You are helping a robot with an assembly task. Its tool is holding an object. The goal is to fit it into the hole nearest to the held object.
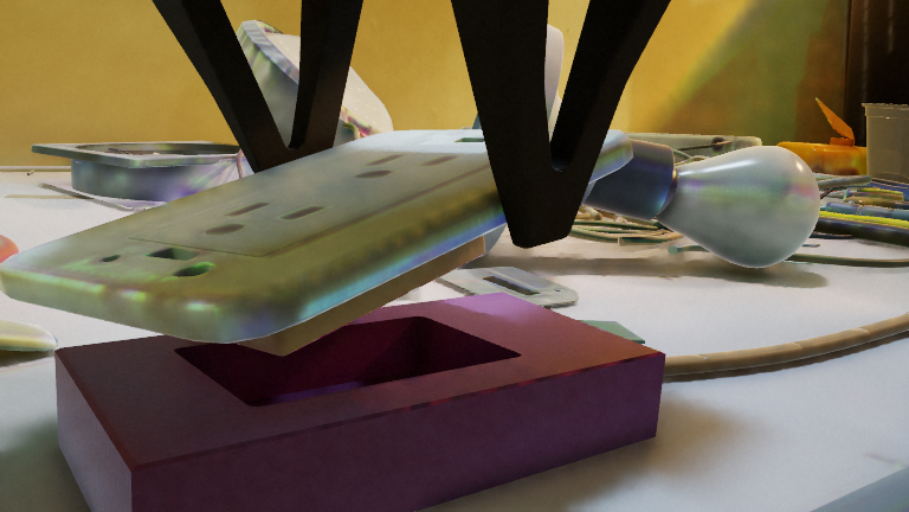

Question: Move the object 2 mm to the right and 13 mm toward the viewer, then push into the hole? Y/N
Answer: No. Tilt the object's back end 13 degrees to the right and 6 degrees away from the viewer, pivoting on its lower end. Roll it 11 degrees clockwise, as seen from its back end. Then make that move, and push it straight in.
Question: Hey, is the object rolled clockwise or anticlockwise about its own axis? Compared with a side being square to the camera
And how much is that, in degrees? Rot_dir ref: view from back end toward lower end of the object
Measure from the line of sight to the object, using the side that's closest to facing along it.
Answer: Anticlockwise, 35 degrees
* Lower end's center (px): [345, 292]
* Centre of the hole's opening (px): [353, 352]
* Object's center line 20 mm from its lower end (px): [326, 207]
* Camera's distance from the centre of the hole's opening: 16.9 cm
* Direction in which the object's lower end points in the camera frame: [0.15, 0.93, 0.33]
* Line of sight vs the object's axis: 69 degrees
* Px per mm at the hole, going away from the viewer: 1.6
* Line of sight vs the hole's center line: 71 degrees
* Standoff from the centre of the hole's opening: 10 mm
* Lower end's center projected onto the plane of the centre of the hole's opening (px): [343, 333]
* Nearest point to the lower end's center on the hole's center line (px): [355, 308]
